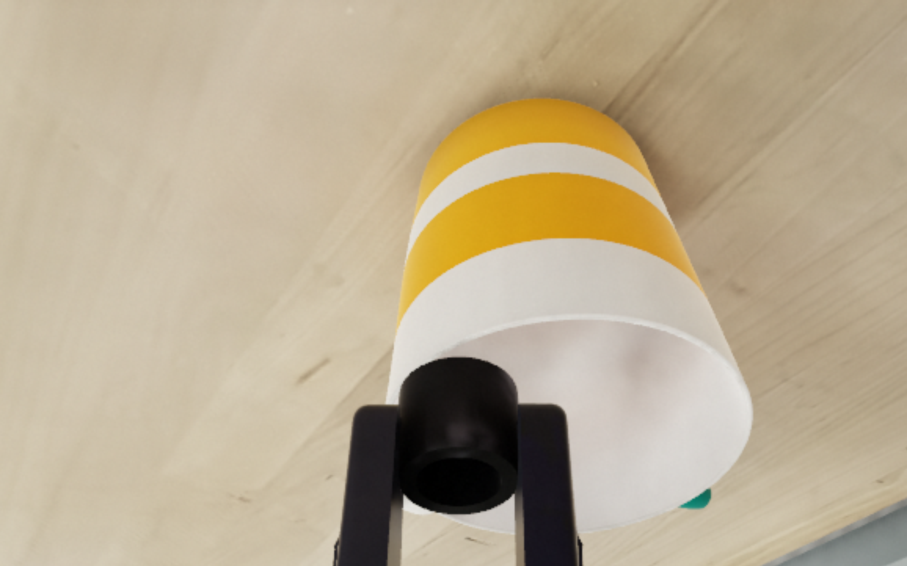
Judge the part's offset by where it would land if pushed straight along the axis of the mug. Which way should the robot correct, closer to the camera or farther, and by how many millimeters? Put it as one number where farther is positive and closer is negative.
+23.4 mm

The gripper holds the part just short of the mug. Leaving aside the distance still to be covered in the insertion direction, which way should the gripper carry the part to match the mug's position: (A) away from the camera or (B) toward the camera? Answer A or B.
A

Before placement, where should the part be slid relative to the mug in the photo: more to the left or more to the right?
It should be slid more to the right.

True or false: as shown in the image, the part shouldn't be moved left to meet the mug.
True
